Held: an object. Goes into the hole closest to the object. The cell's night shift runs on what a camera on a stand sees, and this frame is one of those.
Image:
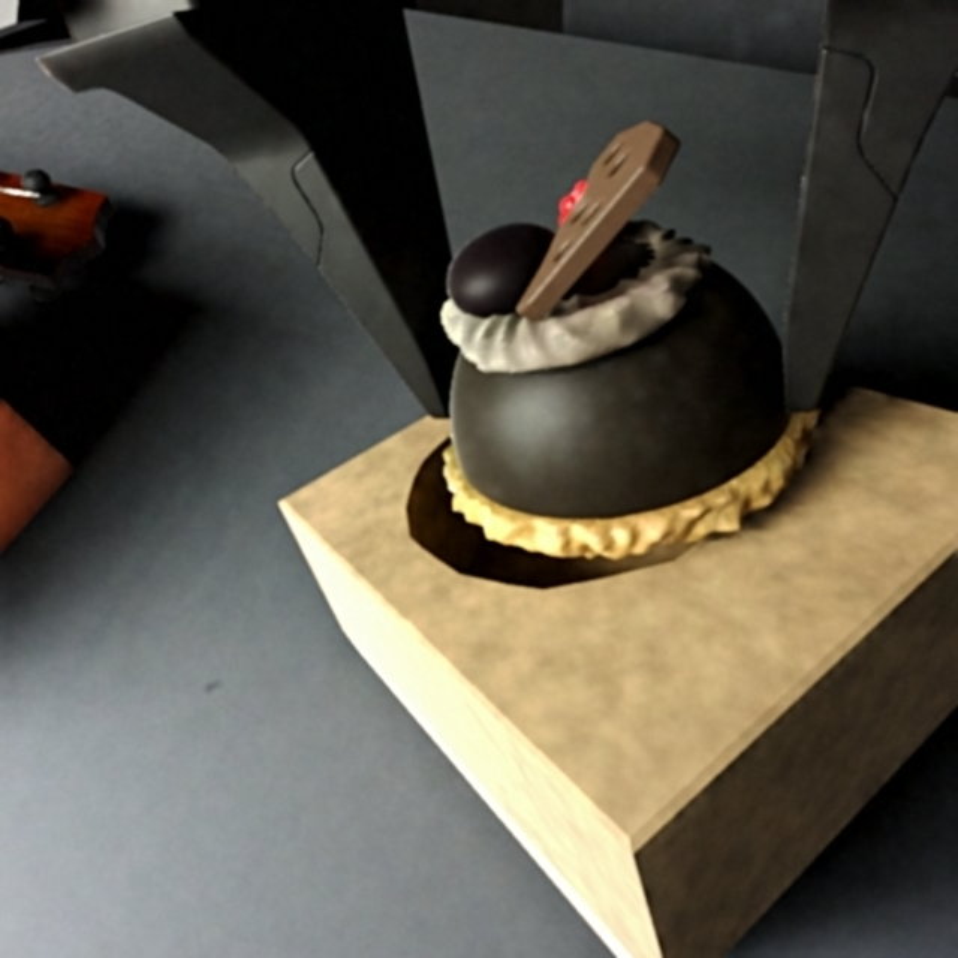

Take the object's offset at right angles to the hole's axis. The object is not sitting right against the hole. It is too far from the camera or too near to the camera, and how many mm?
Too near to the camera, by 1 mm.
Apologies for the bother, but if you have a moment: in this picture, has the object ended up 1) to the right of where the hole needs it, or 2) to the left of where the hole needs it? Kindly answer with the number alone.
1
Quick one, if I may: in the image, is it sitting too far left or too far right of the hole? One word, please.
right
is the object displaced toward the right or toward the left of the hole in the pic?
toward the right
